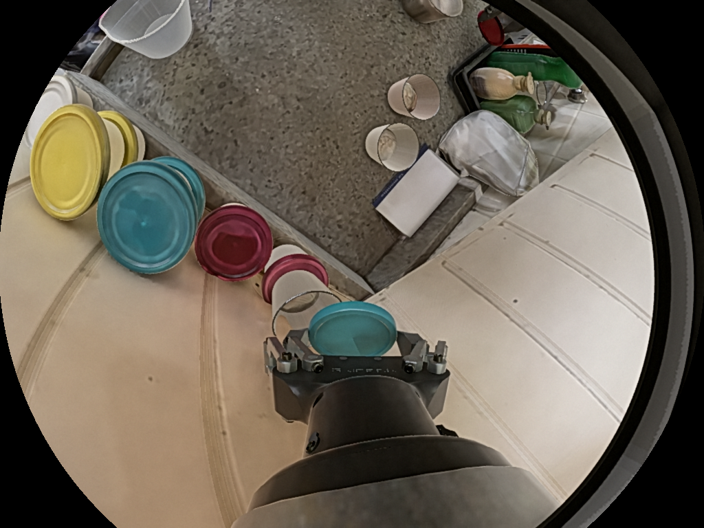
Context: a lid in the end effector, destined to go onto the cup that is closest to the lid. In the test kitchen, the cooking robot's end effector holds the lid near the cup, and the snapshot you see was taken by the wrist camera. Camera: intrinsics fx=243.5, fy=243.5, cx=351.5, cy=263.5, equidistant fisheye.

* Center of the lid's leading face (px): (352, 332)
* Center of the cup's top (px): (310, 322)
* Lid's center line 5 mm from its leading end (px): (352, 336)
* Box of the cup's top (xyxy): [272, 291, 345, 348]
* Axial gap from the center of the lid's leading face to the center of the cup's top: 32.4 mm
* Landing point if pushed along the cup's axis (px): (338, 310)
